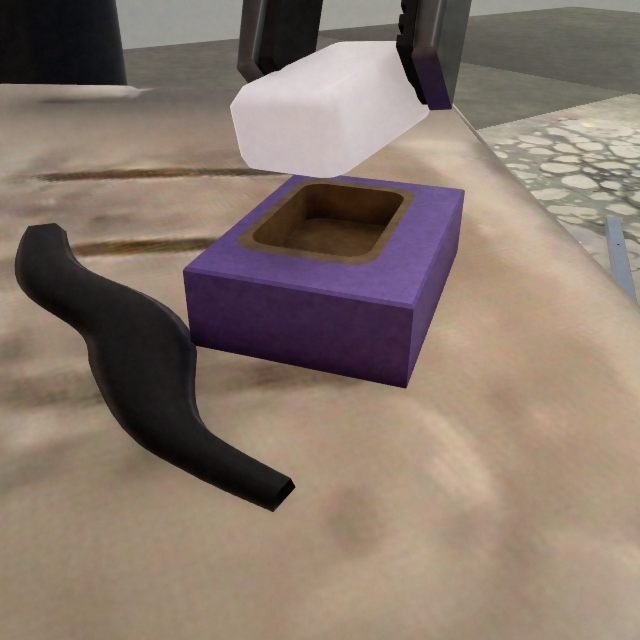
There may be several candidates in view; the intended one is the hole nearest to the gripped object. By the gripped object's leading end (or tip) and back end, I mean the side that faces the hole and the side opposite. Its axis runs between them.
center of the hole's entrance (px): [333, 215]
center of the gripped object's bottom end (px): [341, 142]
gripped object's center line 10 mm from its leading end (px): [334, 94]
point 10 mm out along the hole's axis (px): [333, 173]
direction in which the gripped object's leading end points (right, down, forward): [0.15, 0.82, 0.56]
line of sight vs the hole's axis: 68 deg
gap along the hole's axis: 19 mm
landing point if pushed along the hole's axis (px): [339, 223]
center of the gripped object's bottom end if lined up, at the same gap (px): [334, 135]

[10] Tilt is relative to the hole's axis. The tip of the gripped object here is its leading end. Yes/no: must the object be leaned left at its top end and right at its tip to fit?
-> no

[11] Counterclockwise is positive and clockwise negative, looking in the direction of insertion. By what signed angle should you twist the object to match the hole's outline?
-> +17°

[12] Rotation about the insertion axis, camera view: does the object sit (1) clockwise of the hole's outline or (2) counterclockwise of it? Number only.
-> 1

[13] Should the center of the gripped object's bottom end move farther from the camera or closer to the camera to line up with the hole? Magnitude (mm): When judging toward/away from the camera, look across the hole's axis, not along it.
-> 5 mm farther

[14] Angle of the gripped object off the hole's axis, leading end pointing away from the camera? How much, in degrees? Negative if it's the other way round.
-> 4

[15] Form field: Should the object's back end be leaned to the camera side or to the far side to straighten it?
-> The back end should be leaned 4° to the far side.
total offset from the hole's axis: 5 mm
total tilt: 10 deg
